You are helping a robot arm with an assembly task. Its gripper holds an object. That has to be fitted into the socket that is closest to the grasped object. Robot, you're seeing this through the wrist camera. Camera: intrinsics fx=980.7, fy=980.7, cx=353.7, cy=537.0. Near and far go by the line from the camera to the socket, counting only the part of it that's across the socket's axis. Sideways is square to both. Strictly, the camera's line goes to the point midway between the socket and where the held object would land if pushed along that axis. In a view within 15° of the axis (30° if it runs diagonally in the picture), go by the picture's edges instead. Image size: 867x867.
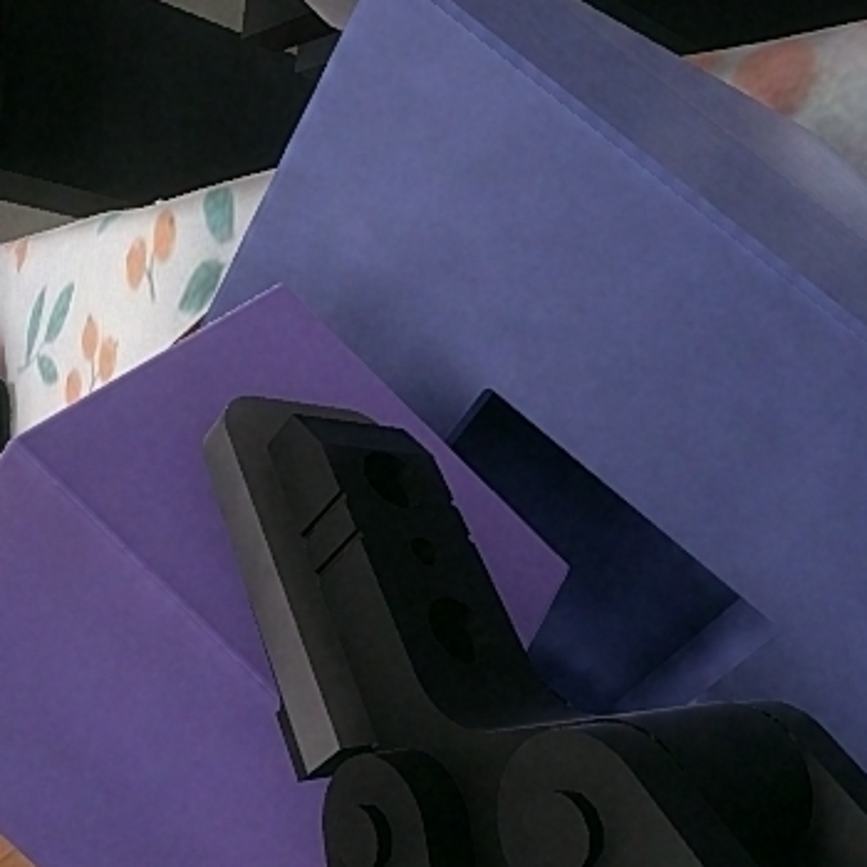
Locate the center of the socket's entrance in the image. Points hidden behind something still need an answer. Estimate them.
(523,619)
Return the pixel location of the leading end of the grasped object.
(321,539)
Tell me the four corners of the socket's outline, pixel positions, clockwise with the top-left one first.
(486,385), (788,631), (553,808), (315,607)
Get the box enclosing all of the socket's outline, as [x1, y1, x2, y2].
[315, 385, 788, 808]
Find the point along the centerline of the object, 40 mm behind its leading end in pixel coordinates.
(156,710)
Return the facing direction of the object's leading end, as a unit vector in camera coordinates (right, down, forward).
[0.43, -0.47, 0.78]
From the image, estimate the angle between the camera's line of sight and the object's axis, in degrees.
41°
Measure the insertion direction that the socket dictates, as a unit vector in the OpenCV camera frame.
[0.44, -0.45, 0.77]
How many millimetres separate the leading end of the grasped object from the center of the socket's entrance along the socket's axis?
17 mm
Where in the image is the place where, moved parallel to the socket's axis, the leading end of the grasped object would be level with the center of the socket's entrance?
(373,489)
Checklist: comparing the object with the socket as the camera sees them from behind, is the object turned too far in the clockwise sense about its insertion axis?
Yes
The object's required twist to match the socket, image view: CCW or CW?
CCW
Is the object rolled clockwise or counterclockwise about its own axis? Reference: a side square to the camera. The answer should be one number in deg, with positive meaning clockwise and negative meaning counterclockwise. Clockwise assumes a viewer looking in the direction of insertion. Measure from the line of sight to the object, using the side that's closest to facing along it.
0
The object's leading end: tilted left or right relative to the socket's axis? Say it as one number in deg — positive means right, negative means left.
-1
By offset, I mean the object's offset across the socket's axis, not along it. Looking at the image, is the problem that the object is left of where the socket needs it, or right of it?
It's left of it.
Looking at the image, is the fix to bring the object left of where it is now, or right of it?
The fix is to bring it right.
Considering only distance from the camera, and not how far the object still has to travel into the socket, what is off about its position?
It is too close to the camera
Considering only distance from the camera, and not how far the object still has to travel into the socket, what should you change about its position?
Move it farther from the camera
